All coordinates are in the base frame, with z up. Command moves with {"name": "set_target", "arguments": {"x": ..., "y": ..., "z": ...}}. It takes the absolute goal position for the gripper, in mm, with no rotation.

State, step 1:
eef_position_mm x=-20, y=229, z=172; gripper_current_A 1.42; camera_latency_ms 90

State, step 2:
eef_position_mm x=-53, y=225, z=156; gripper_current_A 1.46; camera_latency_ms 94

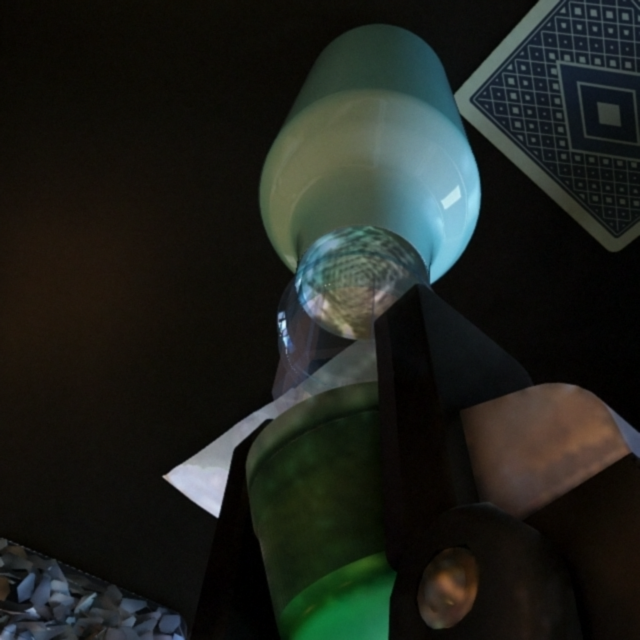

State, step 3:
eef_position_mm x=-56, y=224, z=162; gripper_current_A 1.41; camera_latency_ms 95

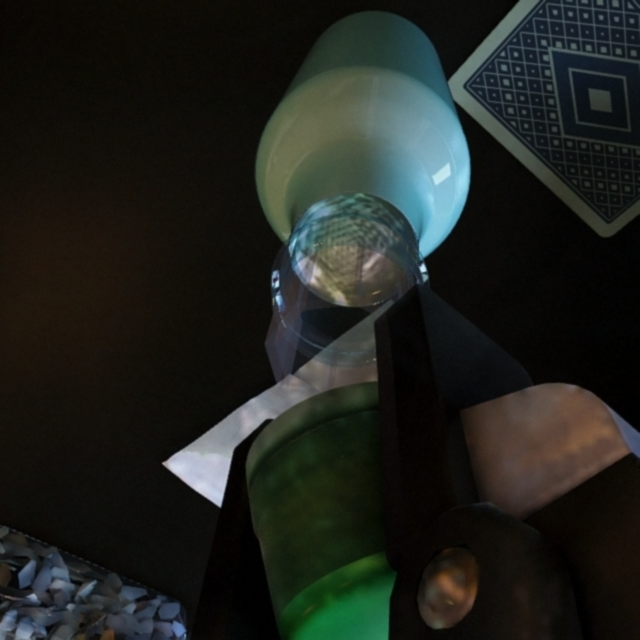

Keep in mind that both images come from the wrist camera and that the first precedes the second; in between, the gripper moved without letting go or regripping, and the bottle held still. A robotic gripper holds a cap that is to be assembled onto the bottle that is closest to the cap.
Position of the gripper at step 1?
x=-20, y=229, z=172

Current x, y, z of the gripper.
x=-56, y=224, z=162

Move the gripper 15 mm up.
{"name": "set_target", "arguments": {"x": -56, "y": 224, "z": 177}}
